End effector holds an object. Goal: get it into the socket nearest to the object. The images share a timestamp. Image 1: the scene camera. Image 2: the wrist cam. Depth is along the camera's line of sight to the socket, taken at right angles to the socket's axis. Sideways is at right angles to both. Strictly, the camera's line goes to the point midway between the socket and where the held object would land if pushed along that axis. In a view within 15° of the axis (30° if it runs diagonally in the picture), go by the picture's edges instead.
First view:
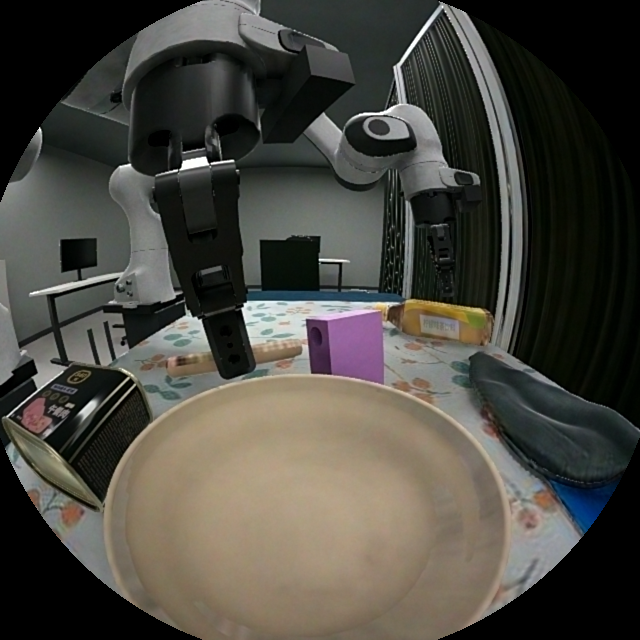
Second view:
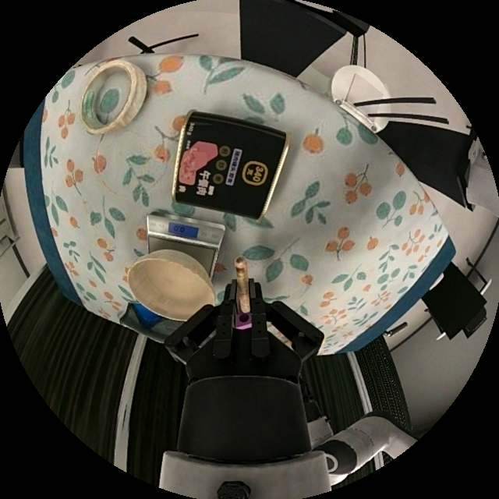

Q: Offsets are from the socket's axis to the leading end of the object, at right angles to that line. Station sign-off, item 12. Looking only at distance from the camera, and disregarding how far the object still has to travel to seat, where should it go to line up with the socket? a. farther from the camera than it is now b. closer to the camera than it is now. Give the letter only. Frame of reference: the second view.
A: b
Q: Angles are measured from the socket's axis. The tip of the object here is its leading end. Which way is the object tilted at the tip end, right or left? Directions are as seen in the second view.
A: Left
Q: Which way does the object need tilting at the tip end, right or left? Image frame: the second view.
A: Right
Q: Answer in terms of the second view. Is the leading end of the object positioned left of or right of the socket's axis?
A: Right
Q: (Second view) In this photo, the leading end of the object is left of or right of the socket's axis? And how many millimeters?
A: 7 mm right
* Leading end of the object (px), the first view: [300, 346]
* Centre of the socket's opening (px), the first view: [316, 336]
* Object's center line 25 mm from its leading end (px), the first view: [263, 353]
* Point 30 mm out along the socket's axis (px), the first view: [274, 345]
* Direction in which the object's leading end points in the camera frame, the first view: [0.90, -0.13, 0.43]
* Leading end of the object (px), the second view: [246, 309]
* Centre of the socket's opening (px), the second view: [244, 318]
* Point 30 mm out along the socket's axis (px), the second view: [238, 305]
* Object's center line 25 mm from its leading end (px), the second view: [244, 297]
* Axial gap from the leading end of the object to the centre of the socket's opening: 9 mm
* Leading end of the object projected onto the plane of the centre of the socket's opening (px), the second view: [247, 313]
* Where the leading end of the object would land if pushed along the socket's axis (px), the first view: [311, 343]
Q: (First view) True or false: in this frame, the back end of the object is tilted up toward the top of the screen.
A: True
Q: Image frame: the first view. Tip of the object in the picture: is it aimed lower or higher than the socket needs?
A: lower
